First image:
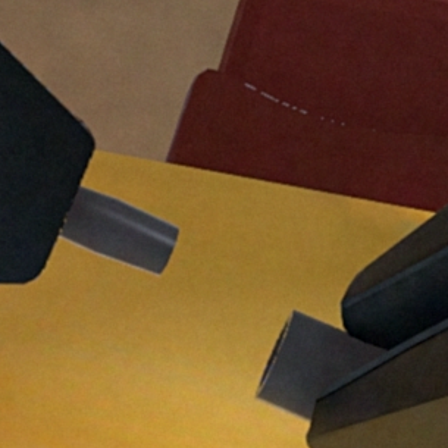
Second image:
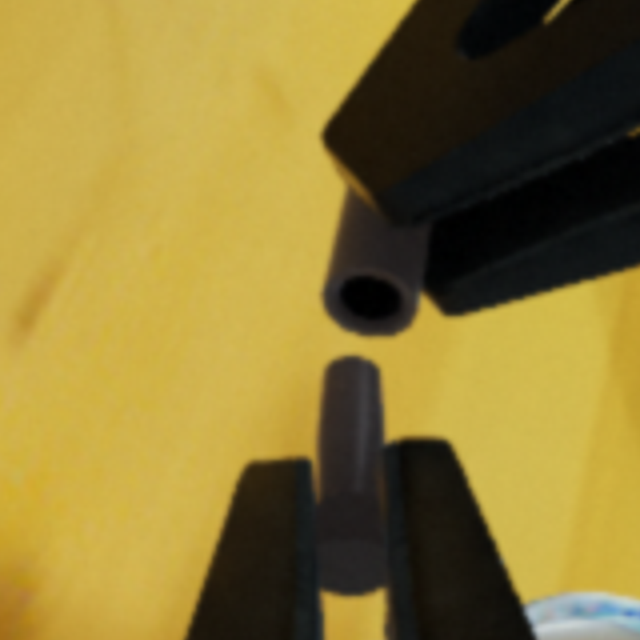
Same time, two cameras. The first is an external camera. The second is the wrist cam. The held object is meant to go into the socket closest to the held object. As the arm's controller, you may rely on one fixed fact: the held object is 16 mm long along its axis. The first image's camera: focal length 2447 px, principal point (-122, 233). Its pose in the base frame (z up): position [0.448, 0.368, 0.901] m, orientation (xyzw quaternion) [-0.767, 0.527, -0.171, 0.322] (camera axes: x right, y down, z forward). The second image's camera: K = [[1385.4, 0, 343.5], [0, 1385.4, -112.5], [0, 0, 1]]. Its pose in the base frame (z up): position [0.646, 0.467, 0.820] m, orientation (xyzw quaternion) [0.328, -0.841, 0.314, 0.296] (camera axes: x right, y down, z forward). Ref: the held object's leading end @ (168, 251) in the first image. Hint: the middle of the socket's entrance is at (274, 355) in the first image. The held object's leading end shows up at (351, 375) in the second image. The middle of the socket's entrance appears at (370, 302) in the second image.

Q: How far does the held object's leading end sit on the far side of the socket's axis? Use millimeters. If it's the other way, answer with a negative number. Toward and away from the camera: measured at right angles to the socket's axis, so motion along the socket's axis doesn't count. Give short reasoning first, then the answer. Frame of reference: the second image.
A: The second image: leading end at (351, 375), socket at (370, 302)
The first image: leading end at (168, 251), socket at (274, 355)
Let g be the gap along the axis, d the offset away from the second image's camera, and s the offset to the right in the second image
s ≈ -0.2 mm
In the second image it looks 5.6 mm out along the axis: 0.73 g + 0.68 d = 5.6
In the first image it looks -4.6 mm across the axis (down is positive): 0.99 d + 0.14 s = -4.6
Solving: g = 12.0 mm, d = -4.6 mm
So: -4.6
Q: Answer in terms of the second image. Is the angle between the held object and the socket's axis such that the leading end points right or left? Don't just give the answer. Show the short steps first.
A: Leading end at (351, 375)
10 mm back along its center line: (350, 489)
If it were straight, that would be at (328, 485)
The difference has a component of 23.1 px right
At about 14.04 px/mm, that's 23.1 / 14.04 = 1.6 mm
Its rear end leans asin(1.6 / 10) = 9° that way, so its leading end points left
So: left
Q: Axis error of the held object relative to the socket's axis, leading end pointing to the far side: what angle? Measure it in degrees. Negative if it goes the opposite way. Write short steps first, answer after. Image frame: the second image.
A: If it were straight, the held object would be seen about 50° from end-on
It's seen about 51° from end-on
Its rear end leans 51 - 50 = 1° to the far side, so its leading end points to the near side
So: -1
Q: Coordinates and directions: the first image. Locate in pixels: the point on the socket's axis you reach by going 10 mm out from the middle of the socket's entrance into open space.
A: (168, 308)
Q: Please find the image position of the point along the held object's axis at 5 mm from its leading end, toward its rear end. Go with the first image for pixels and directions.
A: (116, 230)
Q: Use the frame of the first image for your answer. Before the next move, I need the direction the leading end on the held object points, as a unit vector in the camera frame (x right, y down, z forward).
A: [0.93, 0.37, 0.04]
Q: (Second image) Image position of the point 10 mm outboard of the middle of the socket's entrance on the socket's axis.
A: (350, 394)
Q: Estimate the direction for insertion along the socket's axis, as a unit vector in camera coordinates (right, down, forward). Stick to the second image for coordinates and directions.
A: [0.18, -0.49, 0.86]
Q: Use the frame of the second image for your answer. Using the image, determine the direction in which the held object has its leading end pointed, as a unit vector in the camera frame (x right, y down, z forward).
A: [0.01, -0.52, 0.86]
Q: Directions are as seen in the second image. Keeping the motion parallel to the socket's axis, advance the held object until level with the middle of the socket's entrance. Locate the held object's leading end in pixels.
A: (375, 264)
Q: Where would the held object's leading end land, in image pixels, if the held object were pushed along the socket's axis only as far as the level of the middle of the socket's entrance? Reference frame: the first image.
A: (296, 306)
